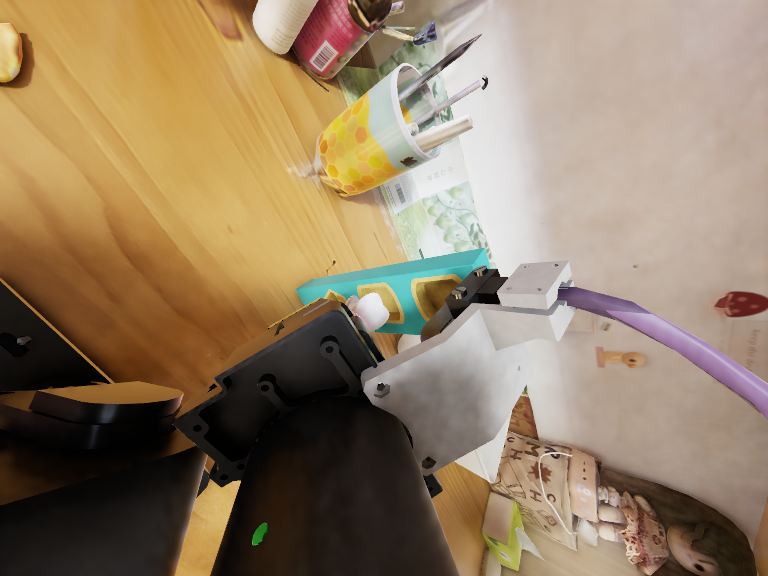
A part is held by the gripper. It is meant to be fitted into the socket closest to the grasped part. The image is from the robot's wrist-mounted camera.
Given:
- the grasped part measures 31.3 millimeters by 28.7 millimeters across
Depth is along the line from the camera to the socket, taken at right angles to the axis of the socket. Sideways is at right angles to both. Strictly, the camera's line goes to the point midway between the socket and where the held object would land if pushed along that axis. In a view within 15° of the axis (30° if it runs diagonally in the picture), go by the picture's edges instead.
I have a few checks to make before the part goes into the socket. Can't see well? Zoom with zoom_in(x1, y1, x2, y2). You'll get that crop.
zoom_in(320, 260, 420, 360)
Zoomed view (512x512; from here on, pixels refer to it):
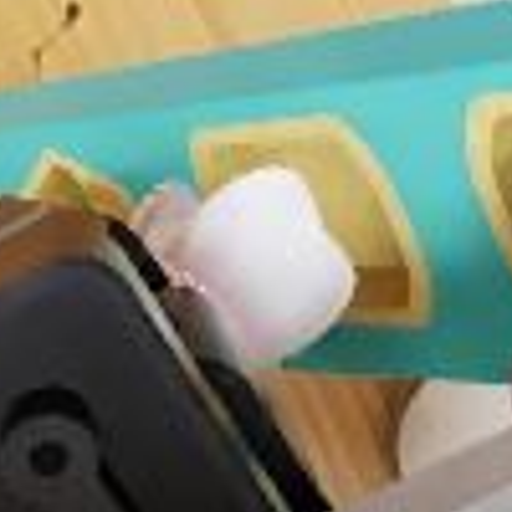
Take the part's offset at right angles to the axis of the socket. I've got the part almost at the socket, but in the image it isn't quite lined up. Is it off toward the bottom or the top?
top
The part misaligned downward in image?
No
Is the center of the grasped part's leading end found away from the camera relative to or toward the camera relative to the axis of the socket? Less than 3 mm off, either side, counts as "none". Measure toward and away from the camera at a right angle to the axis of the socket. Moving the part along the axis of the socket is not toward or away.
none
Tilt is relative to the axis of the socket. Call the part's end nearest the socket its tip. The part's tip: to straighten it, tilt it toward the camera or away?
Away, by 5°.
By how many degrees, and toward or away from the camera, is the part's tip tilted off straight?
5 degrees, toward the camera.
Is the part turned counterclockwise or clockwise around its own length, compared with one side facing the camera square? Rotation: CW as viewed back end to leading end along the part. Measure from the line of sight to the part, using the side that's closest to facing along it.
Clockwise
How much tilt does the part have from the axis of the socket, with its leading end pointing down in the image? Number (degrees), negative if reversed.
-1
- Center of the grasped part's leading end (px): (268, 228)
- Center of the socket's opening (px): (307, 226)
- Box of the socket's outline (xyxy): [209, 135, 410, 309]
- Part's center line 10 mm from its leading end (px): (229, 266)
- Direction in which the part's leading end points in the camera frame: [0.58, -0.55, 0.60]
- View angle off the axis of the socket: 52°
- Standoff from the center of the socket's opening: 4.8 mm
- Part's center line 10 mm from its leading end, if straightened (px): (231, 263)
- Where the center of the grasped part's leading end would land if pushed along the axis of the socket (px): (285, 213)
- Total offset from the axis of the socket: 4.5 mm
